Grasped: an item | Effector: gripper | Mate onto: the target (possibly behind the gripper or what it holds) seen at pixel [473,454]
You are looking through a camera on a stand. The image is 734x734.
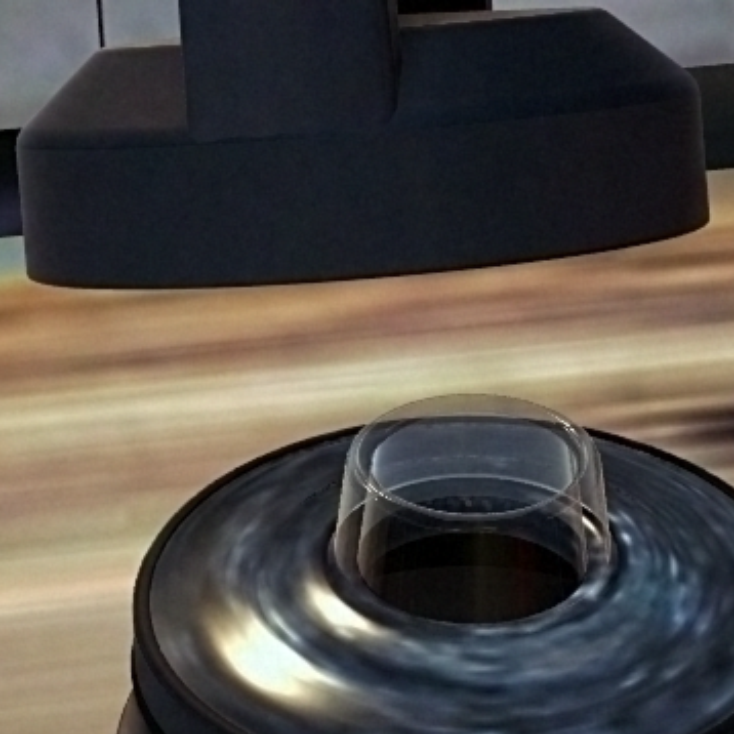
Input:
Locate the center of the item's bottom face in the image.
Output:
[368, 247]
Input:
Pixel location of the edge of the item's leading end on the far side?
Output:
[384, 220]
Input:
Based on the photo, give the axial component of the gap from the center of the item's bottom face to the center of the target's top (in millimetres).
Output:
18.2
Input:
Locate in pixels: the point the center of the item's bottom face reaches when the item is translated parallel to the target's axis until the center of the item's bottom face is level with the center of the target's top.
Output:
[369, 389]
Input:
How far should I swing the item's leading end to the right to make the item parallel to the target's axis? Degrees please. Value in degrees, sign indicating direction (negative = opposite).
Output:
-5
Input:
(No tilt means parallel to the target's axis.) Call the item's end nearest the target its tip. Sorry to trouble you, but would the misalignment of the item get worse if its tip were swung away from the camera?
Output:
No
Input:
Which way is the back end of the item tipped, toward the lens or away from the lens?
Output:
Away from the lens
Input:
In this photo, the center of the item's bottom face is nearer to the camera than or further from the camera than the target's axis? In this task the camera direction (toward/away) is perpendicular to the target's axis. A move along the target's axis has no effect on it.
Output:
Further
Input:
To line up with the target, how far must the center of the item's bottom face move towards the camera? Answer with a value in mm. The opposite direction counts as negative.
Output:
14.0
